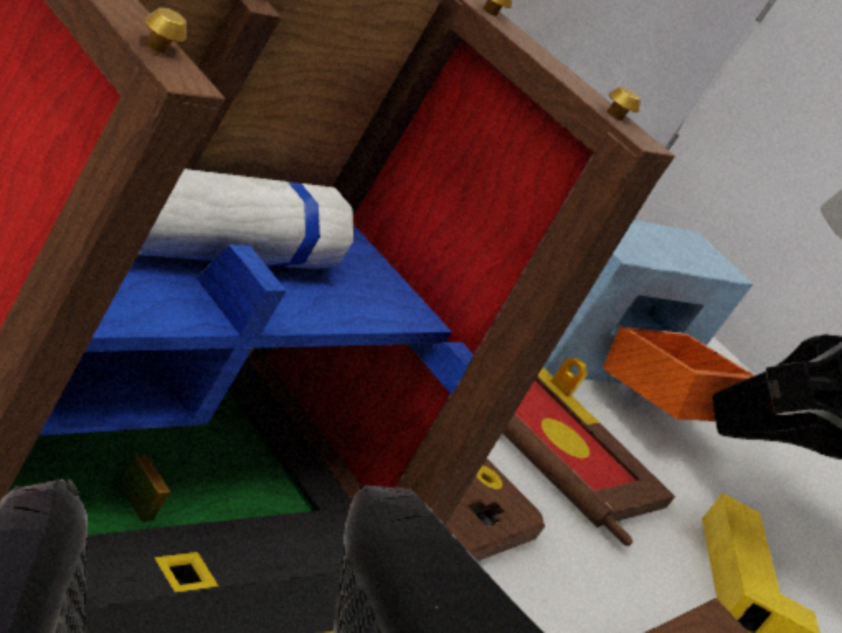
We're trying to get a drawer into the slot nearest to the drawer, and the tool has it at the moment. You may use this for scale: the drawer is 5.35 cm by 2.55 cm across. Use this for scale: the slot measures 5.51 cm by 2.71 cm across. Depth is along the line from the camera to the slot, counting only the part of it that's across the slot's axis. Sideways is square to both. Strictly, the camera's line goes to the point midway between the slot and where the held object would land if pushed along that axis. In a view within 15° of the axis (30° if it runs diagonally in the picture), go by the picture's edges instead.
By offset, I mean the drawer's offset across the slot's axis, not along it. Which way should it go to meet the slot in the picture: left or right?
Right

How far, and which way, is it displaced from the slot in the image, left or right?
16.3 mm left

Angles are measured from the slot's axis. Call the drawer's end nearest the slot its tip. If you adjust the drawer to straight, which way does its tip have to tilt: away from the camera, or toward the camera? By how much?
Toward the camera, 6 degrees

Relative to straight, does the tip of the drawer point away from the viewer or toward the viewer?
away

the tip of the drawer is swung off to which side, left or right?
left

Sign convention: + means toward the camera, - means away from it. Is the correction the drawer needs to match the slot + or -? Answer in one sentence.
The correction is +.

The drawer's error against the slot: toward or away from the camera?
Away

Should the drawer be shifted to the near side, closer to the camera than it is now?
Yes
